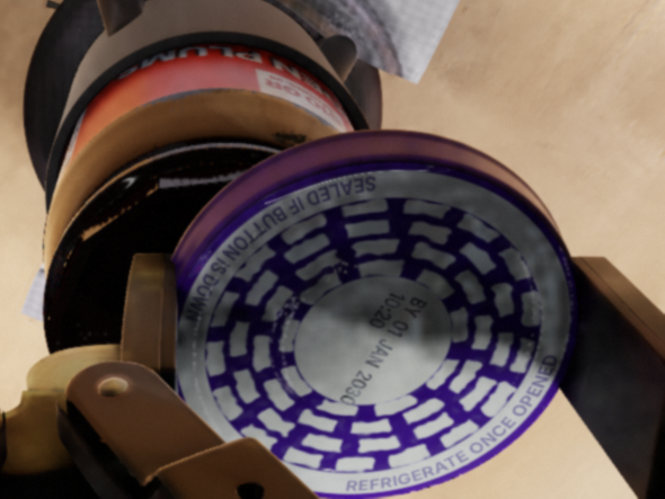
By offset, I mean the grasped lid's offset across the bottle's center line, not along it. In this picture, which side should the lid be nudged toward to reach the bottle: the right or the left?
It should be nudged toward the left.
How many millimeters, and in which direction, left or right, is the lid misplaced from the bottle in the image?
24 mm, right
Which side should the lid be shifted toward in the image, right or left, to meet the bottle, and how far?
Left, 24 mm
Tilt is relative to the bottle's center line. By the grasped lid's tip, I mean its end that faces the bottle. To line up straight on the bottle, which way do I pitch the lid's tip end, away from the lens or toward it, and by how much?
Away from the lens, 7°
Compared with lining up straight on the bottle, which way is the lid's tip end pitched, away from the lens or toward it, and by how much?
Toward the lens, 7°
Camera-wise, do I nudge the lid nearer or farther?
farther
